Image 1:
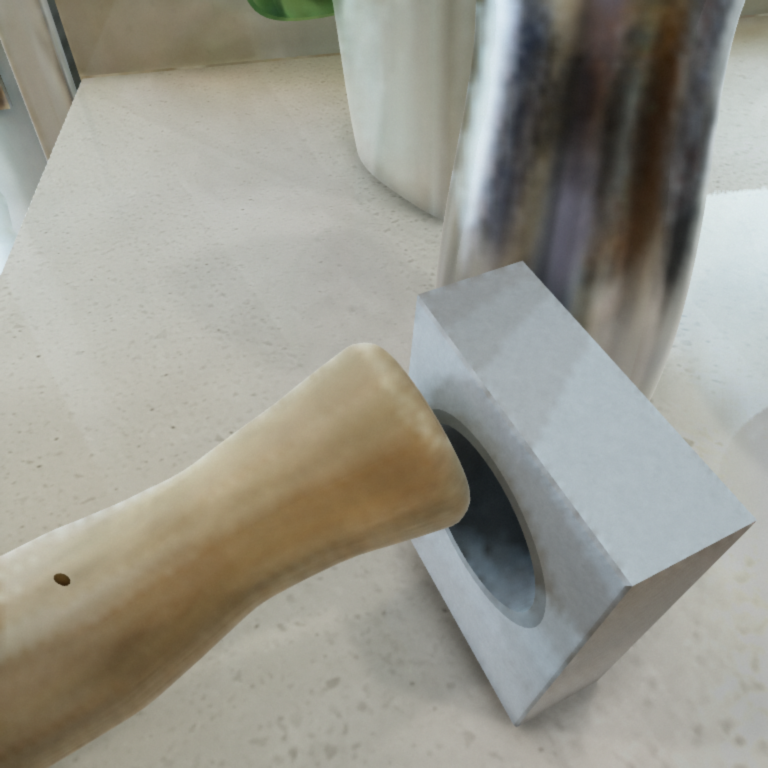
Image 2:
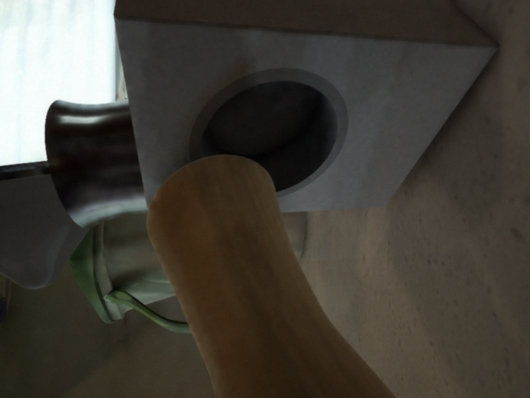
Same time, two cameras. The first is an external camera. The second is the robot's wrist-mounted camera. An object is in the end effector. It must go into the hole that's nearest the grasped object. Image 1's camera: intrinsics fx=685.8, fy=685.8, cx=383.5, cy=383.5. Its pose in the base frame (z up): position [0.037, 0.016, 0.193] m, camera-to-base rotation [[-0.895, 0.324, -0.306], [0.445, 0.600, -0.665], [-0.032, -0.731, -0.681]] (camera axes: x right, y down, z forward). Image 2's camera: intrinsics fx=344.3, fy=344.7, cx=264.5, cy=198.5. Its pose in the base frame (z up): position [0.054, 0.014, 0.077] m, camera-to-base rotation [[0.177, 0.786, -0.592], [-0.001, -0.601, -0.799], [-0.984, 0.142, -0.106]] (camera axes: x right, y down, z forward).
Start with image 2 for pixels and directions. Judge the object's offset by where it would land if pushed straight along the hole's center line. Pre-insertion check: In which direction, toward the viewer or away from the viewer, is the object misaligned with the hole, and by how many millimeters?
Away from the viewer, 13.7 mm
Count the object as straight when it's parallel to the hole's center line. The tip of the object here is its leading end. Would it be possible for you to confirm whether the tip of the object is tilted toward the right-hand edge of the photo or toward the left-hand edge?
It is tilted toward the left-hand edge.
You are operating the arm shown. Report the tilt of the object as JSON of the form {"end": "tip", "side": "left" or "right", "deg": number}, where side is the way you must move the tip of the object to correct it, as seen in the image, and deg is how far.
{"end": "tip", "side": "right", "deg": 14}
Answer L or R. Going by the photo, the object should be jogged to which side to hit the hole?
R
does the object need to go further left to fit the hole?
no
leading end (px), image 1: (422, 420)
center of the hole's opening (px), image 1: (475, 516)
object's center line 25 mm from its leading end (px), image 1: (324, 478)
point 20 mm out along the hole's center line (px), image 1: (398, 550)
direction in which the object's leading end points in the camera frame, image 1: [0.86, -0.50, 0.15]
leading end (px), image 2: (208, 201)
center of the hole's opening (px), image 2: (269, 147)
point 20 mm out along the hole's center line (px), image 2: (283, 198)
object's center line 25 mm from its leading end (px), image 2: (236, 265)
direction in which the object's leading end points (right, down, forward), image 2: [-0.40, -0.72, 0.56]
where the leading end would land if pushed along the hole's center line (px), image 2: (207, 187)
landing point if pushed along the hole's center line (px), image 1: (445, 411)
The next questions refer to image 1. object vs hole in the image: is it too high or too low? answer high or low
high
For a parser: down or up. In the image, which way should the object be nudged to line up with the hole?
down
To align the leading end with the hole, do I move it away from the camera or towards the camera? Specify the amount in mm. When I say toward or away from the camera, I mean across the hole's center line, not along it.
8.7 mm away
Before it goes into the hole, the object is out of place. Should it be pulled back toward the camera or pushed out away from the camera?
Pushed out
